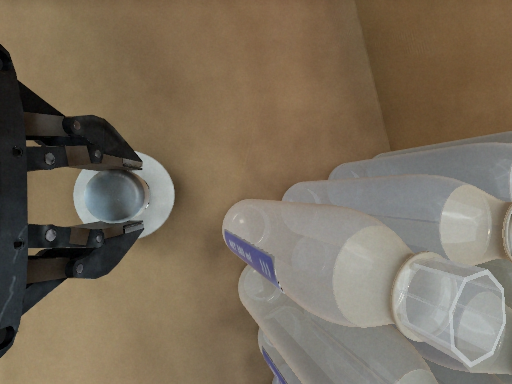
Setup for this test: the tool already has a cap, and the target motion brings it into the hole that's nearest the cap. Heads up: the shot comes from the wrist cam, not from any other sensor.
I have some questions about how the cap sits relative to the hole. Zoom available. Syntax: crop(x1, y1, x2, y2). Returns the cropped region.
crop(80, 140, 180, 240)
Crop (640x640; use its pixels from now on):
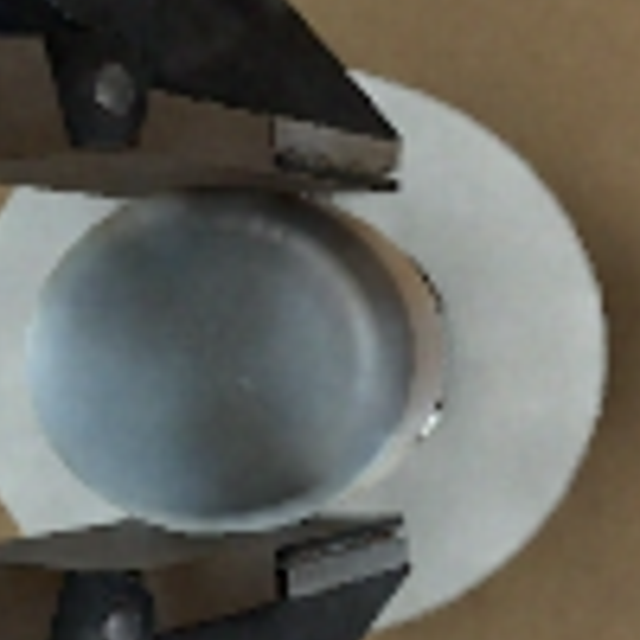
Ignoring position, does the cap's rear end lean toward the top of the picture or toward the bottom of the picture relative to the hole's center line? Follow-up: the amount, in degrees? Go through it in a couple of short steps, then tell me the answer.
Leading end at [270, 356]
10 mm back along its center line: [242, 357]
If it were straight, that would be at [256, 357]
The difference has a component of 0.1 px toward the bottom of the picture
At about 10.64 px/mm, that's 0.1 / 10.64 = 0.0 mm
Its rear end leans asin(0.0 / 10) = 0° that way
=> 0 degrees
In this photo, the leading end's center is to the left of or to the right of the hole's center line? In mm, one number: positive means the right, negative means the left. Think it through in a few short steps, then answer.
Leading end at [270, 356], hole at [302, 354]
Gap along the axis ≈ 34.9 mm
Pushed straight in, it lands at [310, 352]
Its miss has a component of 7.5 px to the right
Scale that way ≈ 9.31 px/mm
Offset = 7.5 / 9.31 = 0.8 mm
=> 0.8
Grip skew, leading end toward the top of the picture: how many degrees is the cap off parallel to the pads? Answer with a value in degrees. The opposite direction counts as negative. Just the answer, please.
1
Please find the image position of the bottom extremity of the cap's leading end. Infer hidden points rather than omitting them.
[270, 519]
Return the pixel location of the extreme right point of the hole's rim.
[454, 353]
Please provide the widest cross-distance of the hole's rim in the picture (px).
313
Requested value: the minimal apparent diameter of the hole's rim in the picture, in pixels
279
